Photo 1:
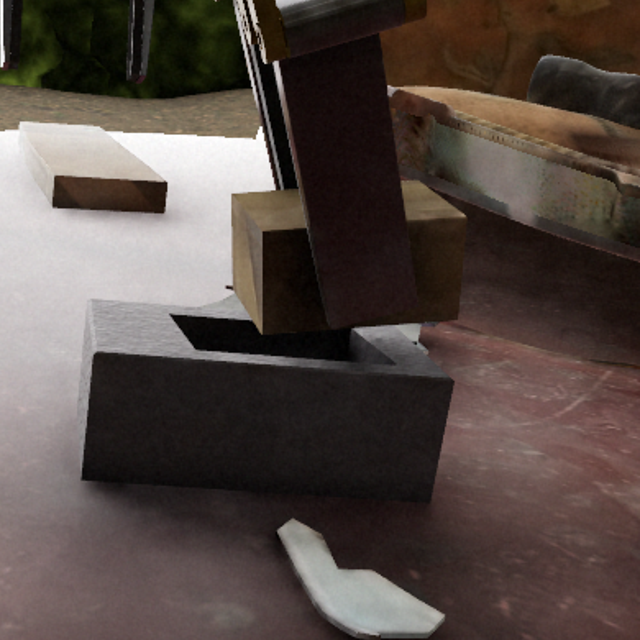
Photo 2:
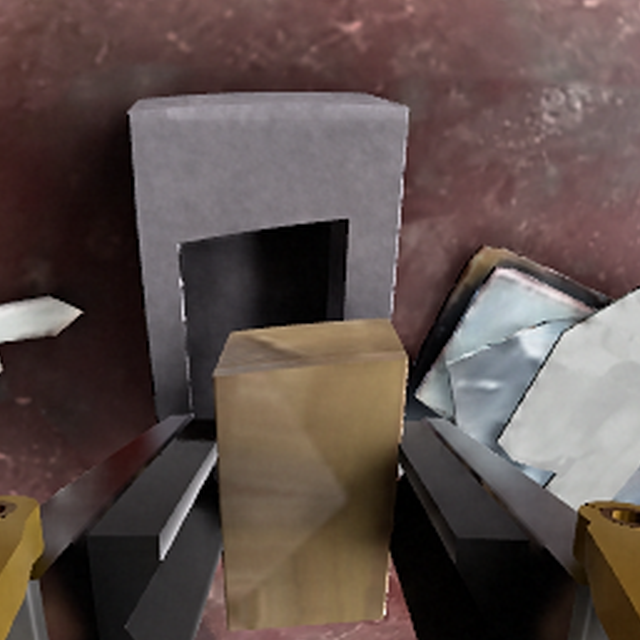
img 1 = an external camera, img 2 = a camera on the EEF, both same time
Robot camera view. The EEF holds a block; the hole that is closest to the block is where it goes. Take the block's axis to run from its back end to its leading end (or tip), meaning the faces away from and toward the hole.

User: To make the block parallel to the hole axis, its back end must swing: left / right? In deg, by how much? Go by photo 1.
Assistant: 7° right
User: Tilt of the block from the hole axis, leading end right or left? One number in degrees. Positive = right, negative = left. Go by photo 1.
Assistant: 7
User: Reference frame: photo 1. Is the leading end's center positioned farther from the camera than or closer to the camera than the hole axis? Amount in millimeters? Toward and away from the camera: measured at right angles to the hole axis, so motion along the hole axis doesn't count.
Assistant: 12 mm farther
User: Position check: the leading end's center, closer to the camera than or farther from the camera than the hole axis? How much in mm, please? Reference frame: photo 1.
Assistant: 12 mm farther
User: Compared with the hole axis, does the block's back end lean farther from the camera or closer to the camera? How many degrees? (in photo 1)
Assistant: 12° closer
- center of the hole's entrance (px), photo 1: (278,338)
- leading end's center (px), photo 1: (339,304)
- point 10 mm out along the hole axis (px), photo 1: (283,301)
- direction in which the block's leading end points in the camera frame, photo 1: [0.06, 0.90, 0.44]
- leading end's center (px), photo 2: (307,442)
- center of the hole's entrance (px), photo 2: (265,351)
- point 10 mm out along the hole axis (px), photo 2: (271,374)
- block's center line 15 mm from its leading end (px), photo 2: (307,474)
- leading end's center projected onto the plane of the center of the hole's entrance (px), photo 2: (300,420)
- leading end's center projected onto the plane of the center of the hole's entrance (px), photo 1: (334,335)
